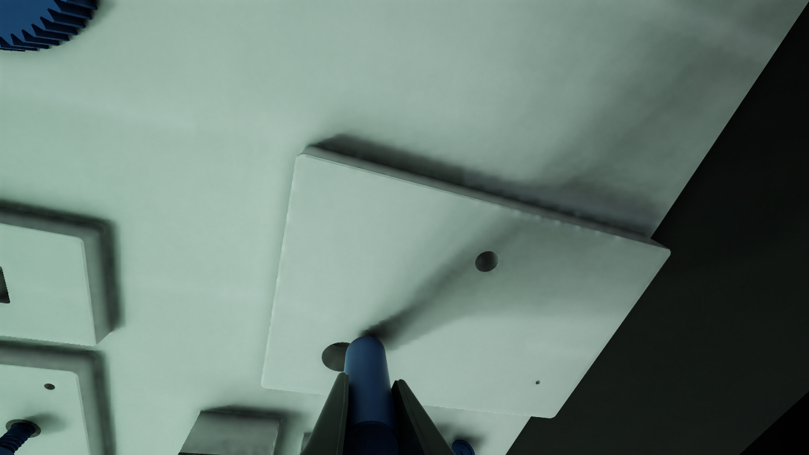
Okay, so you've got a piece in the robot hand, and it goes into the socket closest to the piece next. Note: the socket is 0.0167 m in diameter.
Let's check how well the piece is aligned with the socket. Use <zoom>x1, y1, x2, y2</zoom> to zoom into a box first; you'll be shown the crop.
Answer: <zoom>250, 235, 470, 455</zoom>
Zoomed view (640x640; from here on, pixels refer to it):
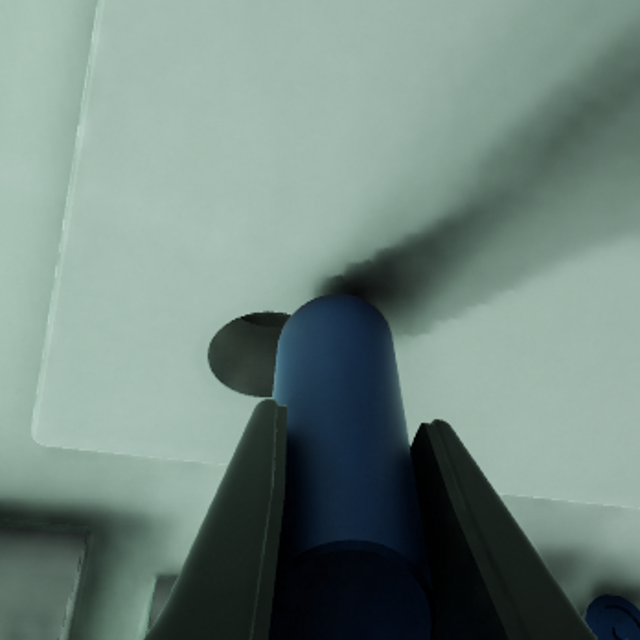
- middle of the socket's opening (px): (267, 356)
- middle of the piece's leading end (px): (335, 347)
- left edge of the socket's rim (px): (208, 355)
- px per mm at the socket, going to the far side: 5.0
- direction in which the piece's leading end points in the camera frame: [-0.14, -0.08, 0.99]
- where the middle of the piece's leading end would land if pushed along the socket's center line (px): (336, 319)
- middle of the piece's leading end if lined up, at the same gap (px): (264, 385)
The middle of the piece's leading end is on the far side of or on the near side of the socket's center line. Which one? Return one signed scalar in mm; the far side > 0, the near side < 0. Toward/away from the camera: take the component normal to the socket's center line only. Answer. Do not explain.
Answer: -7
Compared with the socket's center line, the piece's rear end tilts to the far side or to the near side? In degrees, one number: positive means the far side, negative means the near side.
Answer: -20
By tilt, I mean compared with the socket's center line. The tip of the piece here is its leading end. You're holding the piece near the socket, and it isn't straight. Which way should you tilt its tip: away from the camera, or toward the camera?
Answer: toward
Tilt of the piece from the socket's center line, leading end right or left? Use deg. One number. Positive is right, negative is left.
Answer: 0
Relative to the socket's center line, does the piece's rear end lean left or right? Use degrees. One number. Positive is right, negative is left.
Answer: 0
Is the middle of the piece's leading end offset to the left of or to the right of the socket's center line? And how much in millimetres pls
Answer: right, 10 mm
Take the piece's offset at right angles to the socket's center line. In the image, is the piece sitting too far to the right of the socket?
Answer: Yes
